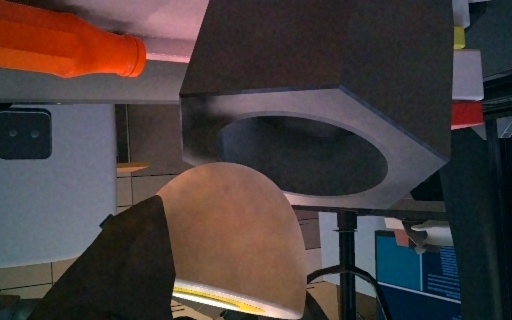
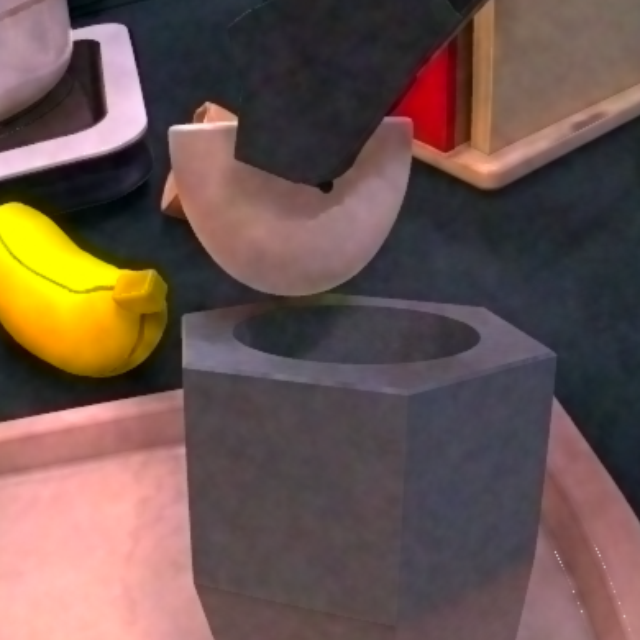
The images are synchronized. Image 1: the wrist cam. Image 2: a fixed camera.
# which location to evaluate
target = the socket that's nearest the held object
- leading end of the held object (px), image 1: (238, 169)
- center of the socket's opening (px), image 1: (298, 161)
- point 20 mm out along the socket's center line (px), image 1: (282, 246)
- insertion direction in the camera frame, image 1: [0.20, -0.89, 0.41]
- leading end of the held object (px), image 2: (296, 293)
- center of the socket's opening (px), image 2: (356, 330)
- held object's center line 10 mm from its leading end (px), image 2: (294, 234)
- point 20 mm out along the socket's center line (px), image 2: (359, 205)
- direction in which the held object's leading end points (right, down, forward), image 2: [0.03, 0.95, 0.32]
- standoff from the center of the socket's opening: 4 mm
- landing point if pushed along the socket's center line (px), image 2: (296, 318)
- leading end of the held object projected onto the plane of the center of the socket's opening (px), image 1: (242, 152)
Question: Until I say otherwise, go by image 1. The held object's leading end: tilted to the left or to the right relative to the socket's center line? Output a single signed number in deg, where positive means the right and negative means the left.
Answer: 0
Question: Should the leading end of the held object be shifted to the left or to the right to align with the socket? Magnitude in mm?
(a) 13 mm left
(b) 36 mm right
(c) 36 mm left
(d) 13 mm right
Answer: d
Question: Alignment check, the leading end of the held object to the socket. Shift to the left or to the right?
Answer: right
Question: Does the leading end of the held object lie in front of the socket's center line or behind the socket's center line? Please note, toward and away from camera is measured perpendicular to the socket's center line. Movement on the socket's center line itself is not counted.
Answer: behind
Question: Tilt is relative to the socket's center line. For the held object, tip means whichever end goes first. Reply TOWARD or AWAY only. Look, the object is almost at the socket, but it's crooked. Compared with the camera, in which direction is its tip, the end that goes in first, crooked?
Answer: TOWARD
